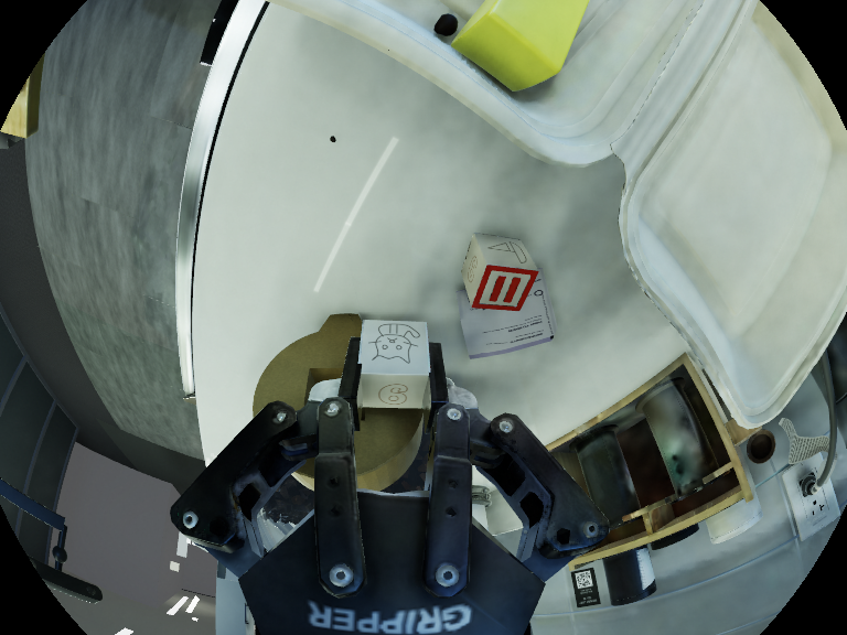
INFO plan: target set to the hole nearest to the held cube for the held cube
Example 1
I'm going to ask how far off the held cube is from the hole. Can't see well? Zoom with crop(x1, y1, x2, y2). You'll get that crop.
crop(230, 260, 530, 560)
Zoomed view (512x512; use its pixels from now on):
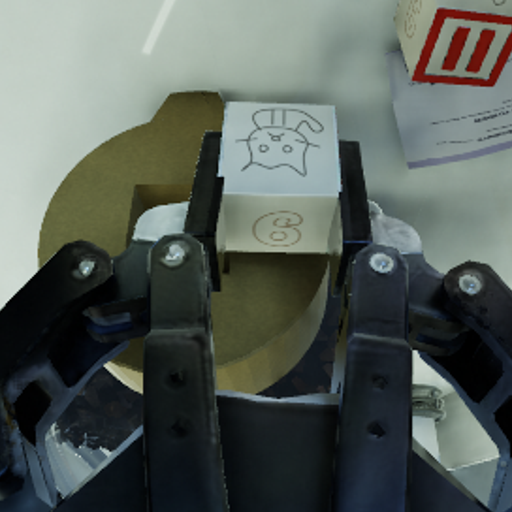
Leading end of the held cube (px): (276, 208)
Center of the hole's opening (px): (178, 227)
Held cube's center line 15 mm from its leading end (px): (277, 179)
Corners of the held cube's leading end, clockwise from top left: (229, 165), (325, 168), (329, 254), (222, 251)
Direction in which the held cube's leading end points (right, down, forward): [-0.10, 0.69, 0.72]
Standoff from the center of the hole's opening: 12 mm
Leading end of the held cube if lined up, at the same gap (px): (170, 205)
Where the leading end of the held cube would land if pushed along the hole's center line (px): (278, 229)
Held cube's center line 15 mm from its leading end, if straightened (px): (274, 178)
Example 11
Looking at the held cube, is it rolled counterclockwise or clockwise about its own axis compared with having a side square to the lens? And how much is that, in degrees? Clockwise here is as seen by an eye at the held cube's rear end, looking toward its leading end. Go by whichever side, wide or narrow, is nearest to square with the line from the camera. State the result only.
1.5° counterclockwise
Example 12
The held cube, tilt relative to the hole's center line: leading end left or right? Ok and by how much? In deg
3.3° left
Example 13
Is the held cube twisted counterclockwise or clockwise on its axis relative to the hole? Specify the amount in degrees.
2.0° clockwise
